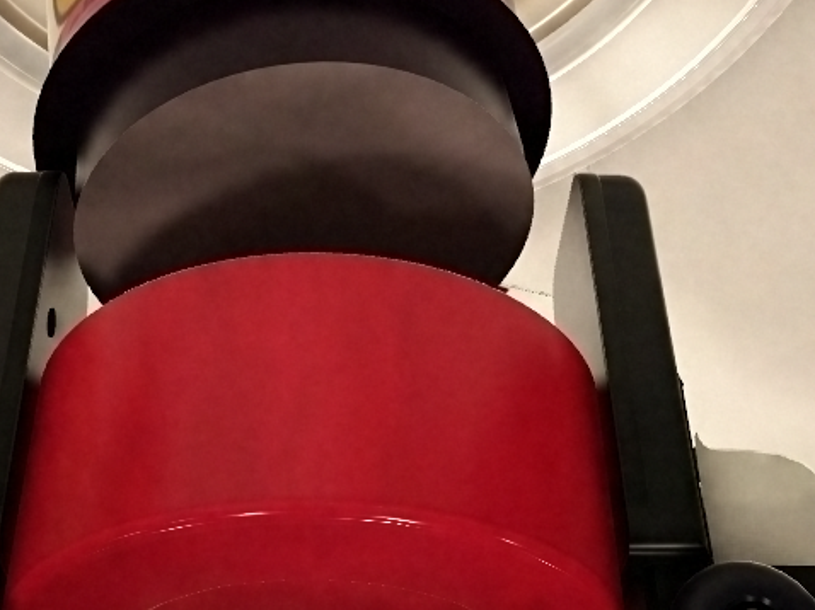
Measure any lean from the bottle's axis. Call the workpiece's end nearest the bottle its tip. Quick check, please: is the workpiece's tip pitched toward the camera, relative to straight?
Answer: Yes

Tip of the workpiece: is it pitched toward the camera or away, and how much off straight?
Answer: Toward, 3°

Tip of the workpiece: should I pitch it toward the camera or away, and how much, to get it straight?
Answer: Away, 3°

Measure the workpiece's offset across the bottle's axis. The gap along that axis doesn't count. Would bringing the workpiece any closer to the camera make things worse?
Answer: No

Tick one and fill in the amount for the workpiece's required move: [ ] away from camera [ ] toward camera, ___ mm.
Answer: Toward camera, 10.3 mm

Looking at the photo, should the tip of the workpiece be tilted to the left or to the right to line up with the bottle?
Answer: To the left.

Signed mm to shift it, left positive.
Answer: -0.8 mm

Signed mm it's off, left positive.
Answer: 0.8 mm

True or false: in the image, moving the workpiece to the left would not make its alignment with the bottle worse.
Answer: False
